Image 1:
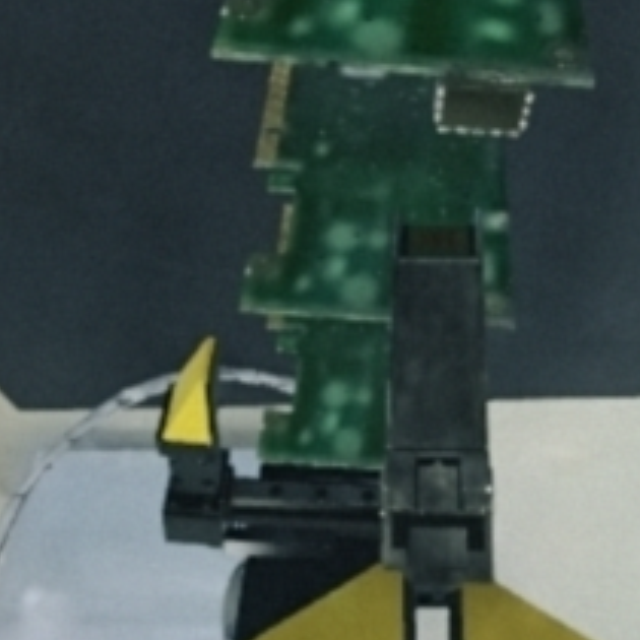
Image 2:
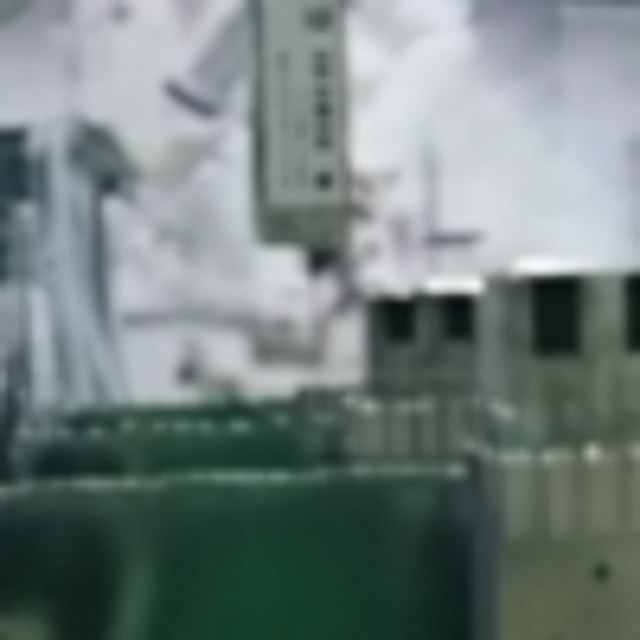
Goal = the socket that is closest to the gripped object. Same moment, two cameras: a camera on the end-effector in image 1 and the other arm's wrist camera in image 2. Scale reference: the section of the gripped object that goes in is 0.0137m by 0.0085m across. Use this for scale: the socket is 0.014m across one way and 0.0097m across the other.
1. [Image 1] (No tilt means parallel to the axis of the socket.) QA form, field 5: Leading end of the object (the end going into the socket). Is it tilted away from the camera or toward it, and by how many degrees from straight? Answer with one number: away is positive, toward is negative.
-3°
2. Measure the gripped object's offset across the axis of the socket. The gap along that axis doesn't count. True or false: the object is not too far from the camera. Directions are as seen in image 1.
False
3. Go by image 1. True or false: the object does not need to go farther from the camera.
True
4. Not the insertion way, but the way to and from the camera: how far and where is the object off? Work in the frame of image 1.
5.1 mm too far from the camera
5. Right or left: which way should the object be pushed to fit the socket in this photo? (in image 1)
It should be pushed to the right.
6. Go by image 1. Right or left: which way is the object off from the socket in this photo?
It's off to the left.
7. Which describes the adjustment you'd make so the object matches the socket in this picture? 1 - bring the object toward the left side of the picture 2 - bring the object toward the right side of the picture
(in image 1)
2
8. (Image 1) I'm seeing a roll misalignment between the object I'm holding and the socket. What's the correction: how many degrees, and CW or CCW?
7° CW
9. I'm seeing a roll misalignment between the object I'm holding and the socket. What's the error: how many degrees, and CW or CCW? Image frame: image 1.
7° CCW
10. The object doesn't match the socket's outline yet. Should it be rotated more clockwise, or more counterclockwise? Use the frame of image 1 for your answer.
It should be rotated more clockwise.
